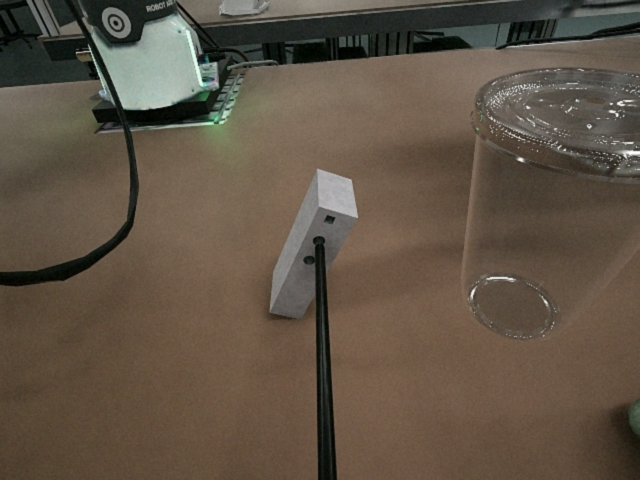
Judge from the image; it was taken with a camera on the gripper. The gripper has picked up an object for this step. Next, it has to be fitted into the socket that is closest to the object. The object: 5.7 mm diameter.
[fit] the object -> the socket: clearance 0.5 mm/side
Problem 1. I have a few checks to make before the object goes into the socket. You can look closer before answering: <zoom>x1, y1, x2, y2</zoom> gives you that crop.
<zoom>260, 210, 360, 310</zoom>
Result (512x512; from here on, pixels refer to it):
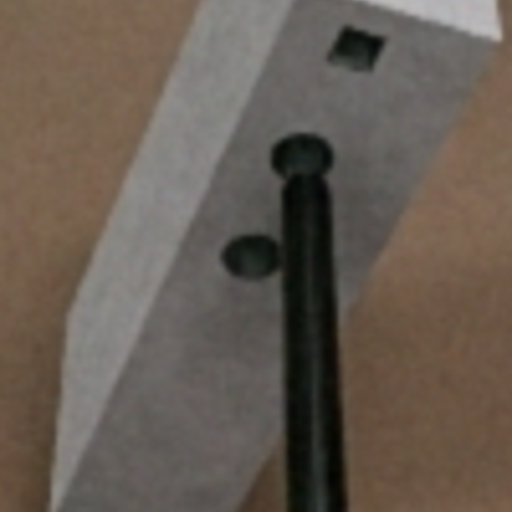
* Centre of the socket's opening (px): (302,158)
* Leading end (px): (305,193)
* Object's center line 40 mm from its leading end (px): (313,421)
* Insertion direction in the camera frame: [-0.03, -0.65, 0.76]
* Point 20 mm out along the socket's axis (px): (307,281)
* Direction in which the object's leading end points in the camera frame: [-0.02, -0.53, 0.85]
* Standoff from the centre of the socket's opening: 2.0 mm
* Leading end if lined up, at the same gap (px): (302,170)
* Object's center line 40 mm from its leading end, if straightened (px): (316,464)
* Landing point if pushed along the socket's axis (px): (305,181)
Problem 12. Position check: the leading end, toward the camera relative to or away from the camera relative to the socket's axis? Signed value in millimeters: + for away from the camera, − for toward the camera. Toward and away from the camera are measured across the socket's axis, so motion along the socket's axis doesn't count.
3.5
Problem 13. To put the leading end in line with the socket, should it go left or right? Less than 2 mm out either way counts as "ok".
ok
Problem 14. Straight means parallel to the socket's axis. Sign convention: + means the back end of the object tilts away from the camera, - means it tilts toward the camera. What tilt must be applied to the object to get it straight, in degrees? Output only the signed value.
+8
